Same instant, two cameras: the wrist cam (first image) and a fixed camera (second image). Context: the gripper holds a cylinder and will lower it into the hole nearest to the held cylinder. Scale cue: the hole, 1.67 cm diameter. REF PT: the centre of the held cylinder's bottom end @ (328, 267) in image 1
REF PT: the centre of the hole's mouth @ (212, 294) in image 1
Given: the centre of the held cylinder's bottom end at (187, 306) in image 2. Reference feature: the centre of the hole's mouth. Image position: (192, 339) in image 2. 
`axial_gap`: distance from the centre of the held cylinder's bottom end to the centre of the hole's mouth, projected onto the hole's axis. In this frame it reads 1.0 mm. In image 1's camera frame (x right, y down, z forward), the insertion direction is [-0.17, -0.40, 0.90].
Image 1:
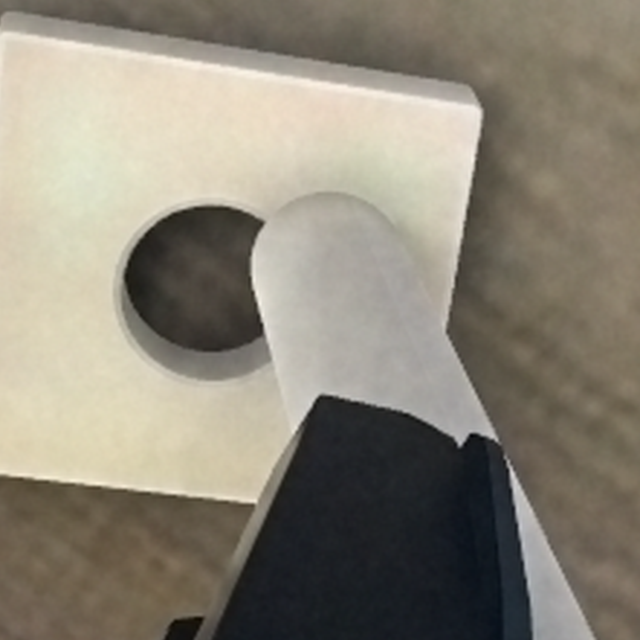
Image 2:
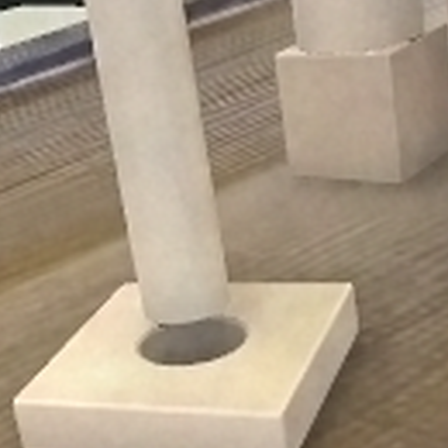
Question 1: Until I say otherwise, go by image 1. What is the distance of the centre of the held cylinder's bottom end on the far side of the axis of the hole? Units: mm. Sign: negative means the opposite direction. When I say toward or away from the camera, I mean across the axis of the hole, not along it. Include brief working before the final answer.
Image 1: leading end at (328, 267), hole at (212, 294)
Image 2: leading end at (187, 306), hole at (192, 339)
Let g be the gap along the axis, d the offset away from image 1's camera, and s the offset to the right in image 1
s ≈ 11.3 mm
In image 1 it looks -1.8 mm out along the axis: 0.29 g + 0.95 d - 0.08 s = -1.8
In image 2 it looks 5.6 mm out along the axis: 0.91 g - 0.05 d + 0.41 s = 5.6
Solving: g = 1.0 mm, d = -1.2 mm
=> -1.2
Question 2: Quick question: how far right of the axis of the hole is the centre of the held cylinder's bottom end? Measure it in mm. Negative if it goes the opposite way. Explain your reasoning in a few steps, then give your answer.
Leading end at (328, 267), hole at (212, 294)
Gap along the axis ≈ 1.0 mm
Pushed straight in, it lands at (328, 264)
Its miss has a component of 118.6 px right
Scale that way ≈ 10.48 px/mm
Offset = 118.6 / 10.48 = 11.3 mm
=> 11.3
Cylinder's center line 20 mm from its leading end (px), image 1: (347, 327)
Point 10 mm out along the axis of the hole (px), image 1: (215, 326)
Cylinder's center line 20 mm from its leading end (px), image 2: (167, 194)
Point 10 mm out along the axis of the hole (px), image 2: (182, 282)
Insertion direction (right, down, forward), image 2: [0.19, 0.92, 0.35]
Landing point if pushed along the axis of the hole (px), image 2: (187, 311)
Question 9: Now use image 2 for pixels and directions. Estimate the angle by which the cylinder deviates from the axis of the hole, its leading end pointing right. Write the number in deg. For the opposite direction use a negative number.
0
